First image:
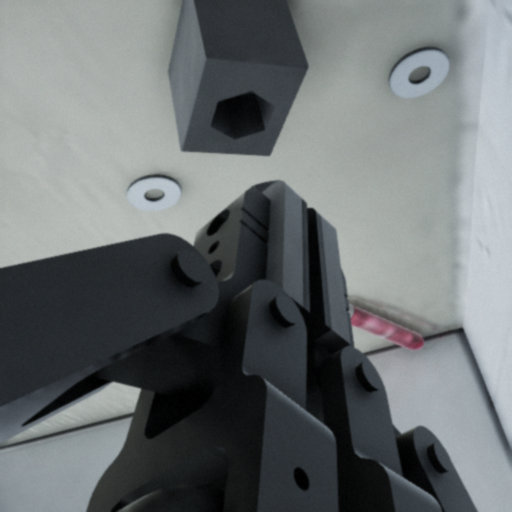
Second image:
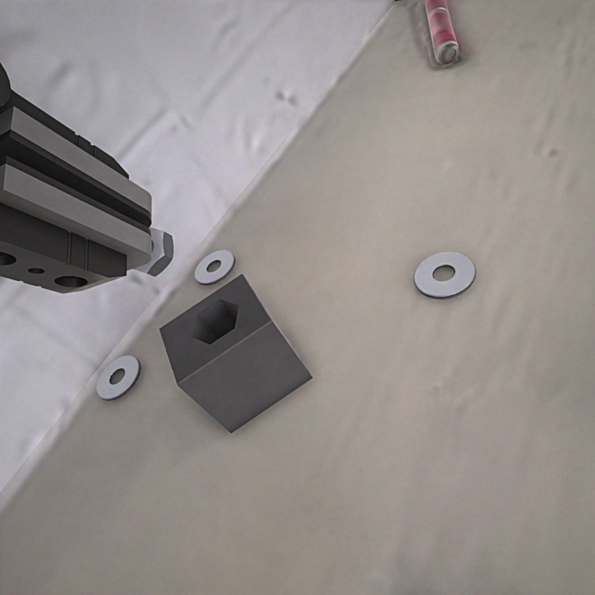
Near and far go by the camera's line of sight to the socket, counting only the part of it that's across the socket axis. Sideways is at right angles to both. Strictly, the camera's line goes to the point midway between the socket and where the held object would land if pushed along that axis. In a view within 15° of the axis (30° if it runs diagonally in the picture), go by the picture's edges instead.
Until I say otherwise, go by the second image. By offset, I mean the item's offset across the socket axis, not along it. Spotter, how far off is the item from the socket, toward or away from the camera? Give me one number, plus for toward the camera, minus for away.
-2.0 mm

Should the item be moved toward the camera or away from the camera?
toward the camera

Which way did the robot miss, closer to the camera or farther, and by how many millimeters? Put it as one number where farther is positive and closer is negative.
+2.0 mm

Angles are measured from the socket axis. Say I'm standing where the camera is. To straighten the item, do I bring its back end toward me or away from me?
Away

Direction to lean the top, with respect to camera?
Away from the camera.

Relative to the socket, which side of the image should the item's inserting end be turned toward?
Left
